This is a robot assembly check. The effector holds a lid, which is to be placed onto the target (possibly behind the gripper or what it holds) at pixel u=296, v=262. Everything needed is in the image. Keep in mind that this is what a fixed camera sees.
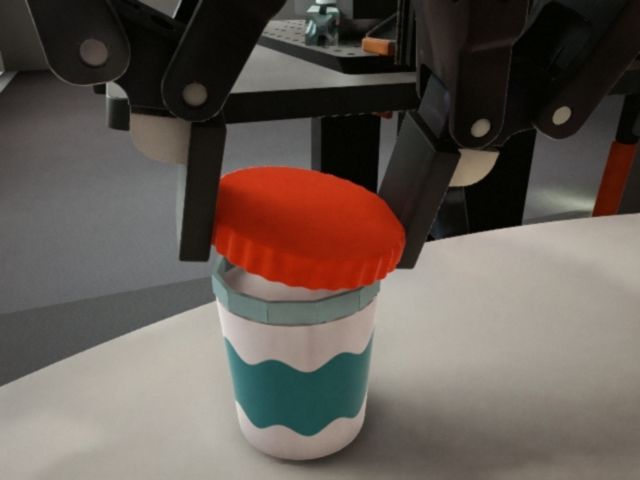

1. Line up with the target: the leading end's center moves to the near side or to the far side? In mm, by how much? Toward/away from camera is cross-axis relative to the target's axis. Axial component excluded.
3.2 mm to the far side
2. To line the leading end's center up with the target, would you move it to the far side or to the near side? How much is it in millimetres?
3.2 mm to the far side
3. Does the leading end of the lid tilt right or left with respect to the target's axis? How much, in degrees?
12 degrees left
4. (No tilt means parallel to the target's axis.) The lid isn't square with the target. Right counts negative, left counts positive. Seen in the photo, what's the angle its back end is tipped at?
-12°
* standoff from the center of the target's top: 9.8 mm
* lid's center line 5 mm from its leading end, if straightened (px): [301, 215]
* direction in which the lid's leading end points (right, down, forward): [-0.20, 0.86, 0.48]
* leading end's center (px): [302, 233]
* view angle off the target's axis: 65 degrees
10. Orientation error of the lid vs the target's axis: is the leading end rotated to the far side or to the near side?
far side
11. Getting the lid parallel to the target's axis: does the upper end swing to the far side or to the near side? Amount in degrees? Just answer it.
7 degrees to the far side
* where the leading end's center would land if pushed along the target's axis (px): [303, 267]
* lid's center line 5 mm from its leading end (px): [305, 216]
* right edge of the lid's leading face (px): [398, 248]
